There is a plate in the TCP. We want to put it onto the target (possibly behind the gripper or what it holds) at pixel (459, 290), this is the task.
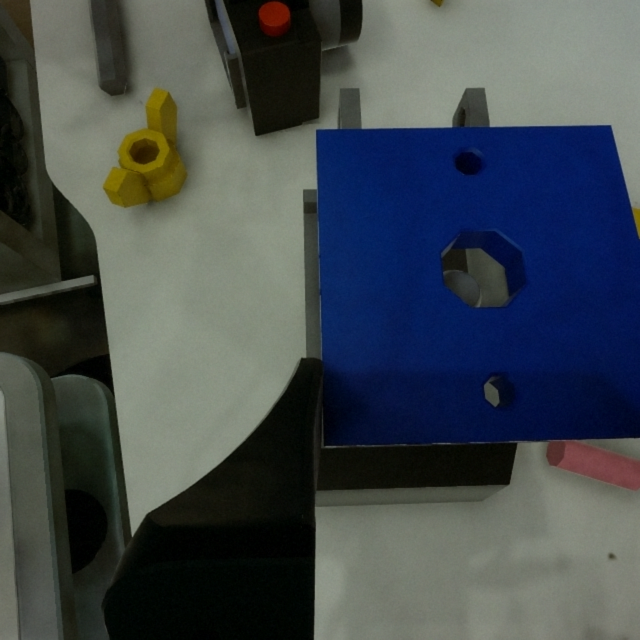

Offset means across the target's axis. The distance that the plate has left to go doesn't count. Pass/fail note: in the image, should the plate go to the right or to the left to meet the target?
To the left

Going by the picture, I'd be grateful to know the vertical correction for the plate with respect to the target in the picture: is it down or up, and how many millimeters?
Down, 1.3 mm

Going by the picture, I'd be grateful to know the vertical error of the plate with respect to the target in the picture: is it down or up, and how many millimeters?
Up, 1.3 mm

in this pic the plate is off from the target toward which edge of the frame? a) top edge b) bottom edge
a
